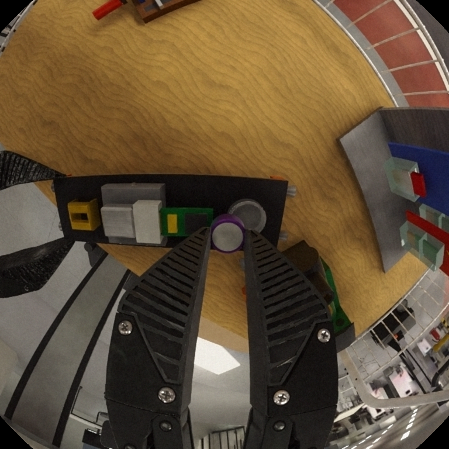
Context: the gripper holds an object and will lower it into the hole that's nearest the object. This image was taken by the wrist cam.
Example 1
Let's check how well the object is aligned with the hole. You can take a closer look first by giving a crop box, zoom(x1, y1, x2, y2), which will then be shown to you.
zoom(160, 180, 280, 300)
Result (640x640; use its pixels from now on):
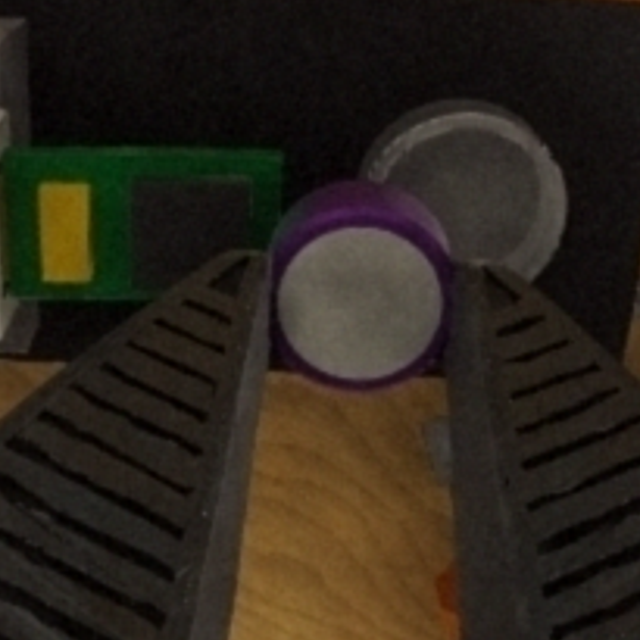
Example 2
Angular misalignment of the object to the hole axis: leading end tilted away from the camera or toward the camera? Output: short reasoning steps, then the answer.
If it were straight, the object would be seen about 25° from end-on
It's seen about 20° from end-on
Its tail end leans 25 - 20 = 5° toward the camera, so its leading end points away from the camera
So: Away
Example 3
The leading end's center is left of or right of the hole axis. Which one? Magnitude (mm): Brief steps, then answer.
Leading end at (358, 267), hole at (464, 215)
Gap along the axis ≈ 11.5 mm
Pushed straight in, it lands at (351, 222)
Its miss has a component of 110.0 px left
Scale that way ≈ 9.28 px/mm
Offset = 110.0 / 9.28 = 11.9 mm
So: 11.9 mm left
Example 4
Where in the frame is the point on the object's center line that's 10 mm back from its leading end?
(359, 305)
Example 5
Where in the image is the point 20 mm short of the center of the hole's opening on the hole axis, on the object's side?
(498, 298)
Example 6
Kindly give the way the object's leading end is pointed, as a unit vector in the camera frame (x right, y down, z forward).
[0.01, -0.31, 0.95]
